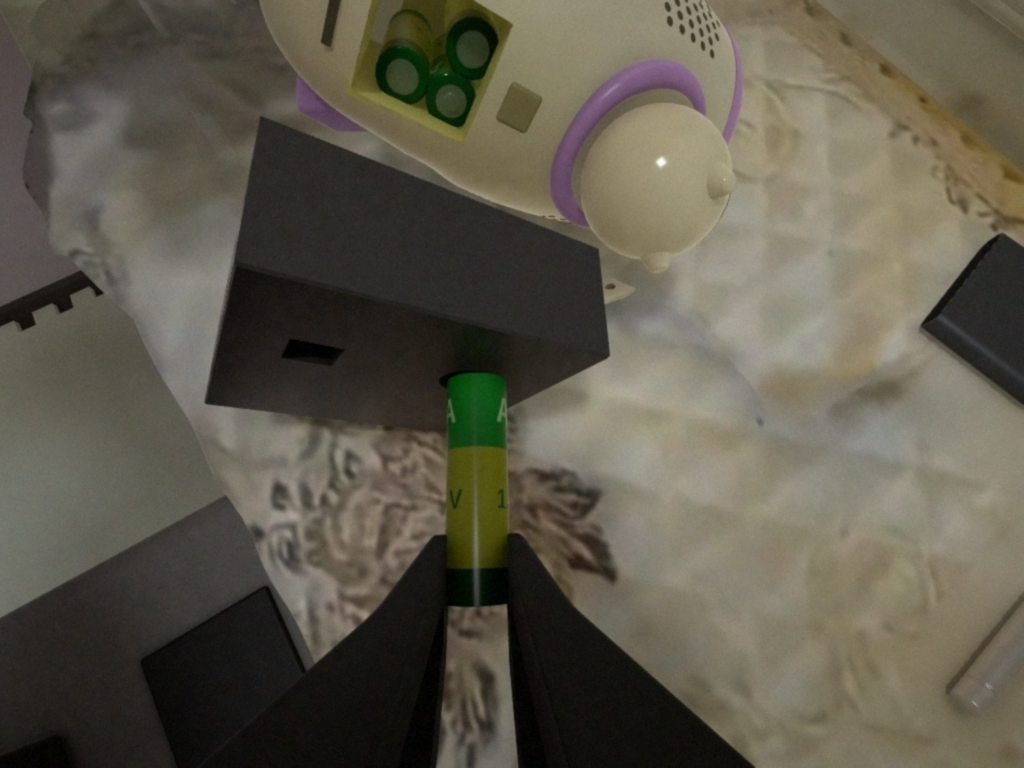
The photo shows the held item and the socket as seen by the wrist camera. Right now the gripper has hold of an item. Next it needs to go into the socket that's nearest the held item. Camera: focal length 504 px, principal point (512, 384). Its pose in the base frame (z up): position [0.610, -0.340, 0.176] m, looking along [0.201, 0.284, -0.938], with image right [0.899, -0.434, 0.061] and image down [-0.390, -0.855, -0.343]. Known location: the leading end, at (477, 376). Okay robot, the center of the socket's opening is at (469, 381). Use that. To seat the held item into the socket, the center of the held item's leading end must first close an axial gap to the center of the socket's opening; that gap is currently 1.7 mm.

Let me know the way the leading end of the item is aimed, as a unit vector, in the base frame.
[0.41, 0.91, 0.03]
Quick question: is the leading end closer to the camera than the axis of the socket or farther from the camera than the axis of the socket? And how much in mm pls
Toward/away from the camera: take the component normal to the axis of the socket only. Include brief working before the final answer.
Leading end at (477, 376), socket at (469, 381)
Gap along the axis ≈ 1.7 mm
Pushed straight in, it lands at (476, 370)
Its miss has a component of 11.7 px closer to the camera
Scale that way ≈ 1.43 px/mm
Offset = 11.7 / 1.43 = 8.2 mm
Answer: 8.2 mm closer
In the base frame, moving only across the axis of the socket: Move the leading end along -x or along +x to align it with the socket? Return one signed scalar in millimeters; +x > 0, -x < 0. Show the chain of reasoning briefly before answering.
Move right ≈ -1.9 mm, along [0.91, -0.41, -0.01]
Move farther from the camera ≈ 8.2 mm, along [-0.01, 0.00, -1.00]
x: -1.9 × 0.91 + 8.2 × -0.01 = -1.8 mm
Answer: -1.8
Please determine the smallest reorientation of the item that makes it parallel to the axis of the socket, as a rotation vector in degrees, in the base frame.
[-2, 1, 0]
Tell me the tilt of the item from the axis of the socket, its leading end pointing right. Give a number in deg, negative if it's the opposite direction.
0
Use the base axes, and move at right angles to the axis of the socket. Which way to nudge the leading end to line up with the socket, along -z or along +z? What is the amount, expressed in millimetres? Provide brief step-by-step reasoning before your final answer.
Move right ≈ -1.9 mm, along [0.91, -0.41, -0.01]
Move farther from the camera ≈ 8.2 mm, along [-0.01, 0.00, -1.00]
z: -1.9 × -0.01 + 8.2 × -1.0 = -8.2 mm
Answer: 8.2 mm -z
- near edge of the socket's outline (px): (469, 370)
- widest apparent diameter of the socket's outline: 61 px
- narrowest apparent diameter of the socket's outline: 21 px
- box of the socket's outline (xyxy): [438, 370, 499, 391]
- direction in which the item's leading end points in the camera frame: [-0.02, -0.95, 0.31]
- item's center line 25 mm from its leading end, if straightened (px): (477, 481)
